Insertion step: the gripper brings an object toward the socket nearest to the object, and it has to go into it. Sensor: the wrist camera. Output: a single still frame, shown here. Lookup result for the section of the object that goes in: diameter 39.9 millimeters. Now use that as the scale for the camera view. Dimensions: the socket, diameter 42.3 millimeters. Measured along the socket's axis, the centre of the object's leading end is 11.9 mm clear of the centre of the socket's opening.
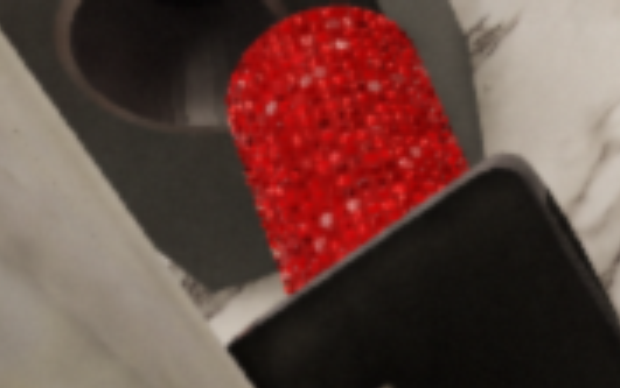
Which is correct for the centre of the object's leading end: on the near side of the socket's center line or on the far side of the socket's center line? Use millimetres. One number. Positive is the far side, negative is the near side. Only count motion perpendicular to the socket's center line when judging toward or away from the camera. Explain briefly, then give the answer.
Leading end at (321, 85), socket at (183, 54)
Gap along the axis ≈ 11.9 mm
Pushed straight in, it lands at (316, 35)
Its miss has a component of 20.0 px to the near side
Scale that way ≈ 3.8 px/mm
Offset = 20.0 / 3.8 = 5.3 mm
So: -5.3

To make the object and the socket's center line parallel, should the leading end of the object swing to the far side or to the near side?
near side

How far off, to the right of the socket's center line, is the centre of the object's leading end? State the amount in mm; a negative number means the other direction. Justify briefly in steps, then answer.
Leading end at (321, 85), socket at (183, 54)
Gap along the axis ≈ 11.9 mm
Pushed straight in, it lands at (316, 35)
Its miss has a component of 134.4 px right
Scale that way ≈ 5.12 px/mm
Offset = 134.4 / 5.12 = 26.2 mm
So: 26.2

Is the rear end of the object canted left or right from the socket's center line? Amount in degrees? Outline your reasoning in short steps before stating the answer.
Leading end at (321, 85)
20 mm back along its center line: (352, 165)
If it were straight, that would be at (330, 174)
The difference has a component of 22.0 px right
At about 5.27 px/mm, that's 22.0 / 5.27 = 4.2 mm
Its rear end leans asin(4.2 / 20) = 12° that way, so its leading end points left
So: 12 degrees right
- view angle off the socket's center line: 49 degrees
